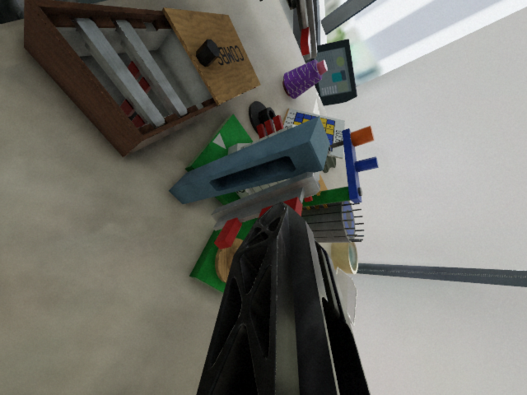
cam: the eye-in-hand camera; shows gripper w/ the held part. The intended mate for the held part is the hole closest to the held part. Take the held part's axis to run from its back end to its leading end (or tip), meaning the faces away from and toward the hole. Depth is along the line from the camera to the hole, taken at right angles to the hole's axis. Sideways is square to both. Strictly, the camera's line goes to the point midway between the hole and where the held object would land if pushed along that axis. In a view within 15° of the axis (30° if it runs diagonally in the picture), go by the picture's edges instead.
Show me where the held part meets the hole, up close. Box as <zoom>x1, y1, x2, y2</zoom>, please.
<zoom>160, 70, 400, 310</zoom>
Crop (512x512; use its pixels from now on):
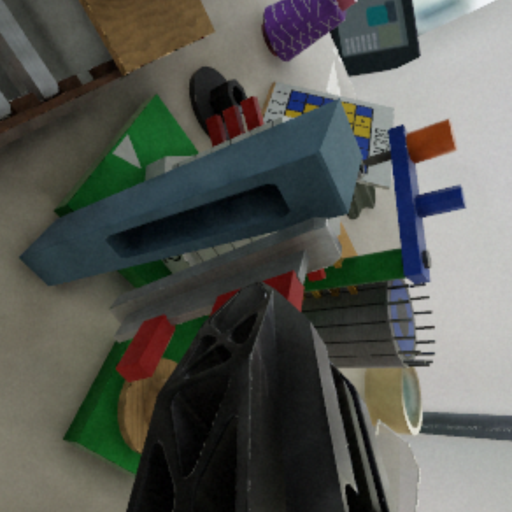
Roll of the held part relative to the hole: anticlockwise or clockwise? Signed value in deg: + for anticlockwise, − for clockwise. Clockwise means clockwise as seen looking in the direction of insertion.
3
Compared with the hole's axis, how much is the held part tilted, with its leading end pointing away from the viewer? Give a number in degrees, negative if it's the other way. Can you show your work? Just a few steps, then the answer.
Leading end at (212, 276)
30 mm back along its center line: (181, 344)
If it were straight, that would be at (172, 353)
The difference has a component of 10.4 px toward the viewer
At about 1.74 px/mm, that's 10.4 / 1.74 = 6.0 mm
Its back end leans asin(6.0 / 30) = 12° that way, so its leading end points away from the viewer
Final answer: 12
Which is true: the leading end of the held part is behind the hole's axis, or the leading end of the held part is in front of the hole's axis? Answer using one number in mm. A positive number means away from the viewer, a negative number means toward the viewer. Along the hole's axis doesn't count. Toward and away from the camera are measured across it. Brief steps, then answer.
Leading end at (212, 276), hole at (183, 227)
Gap along the axis ≈ 19.4 mm
Pushed straight in, it lands at (232, 237)
Its miss has a component of 17.0 px toward the viewer
Scale that way ≈ 1.92 px/mm
Offset = 17.0 / 1.92 = 8.9 mm
Final answer: -8.9
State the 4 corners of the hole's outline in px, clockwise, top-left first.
(103, 237), (274, 181), (292, 214), (122, 259)
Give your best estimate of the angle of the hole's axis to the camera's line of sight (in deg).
48
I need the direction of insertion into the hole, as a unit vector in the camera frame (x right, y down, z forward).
[0.35, -0.69, 0.63]
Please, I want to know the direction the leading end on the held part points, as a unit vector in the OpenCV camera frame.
[0.25, -0.59, 0.77]
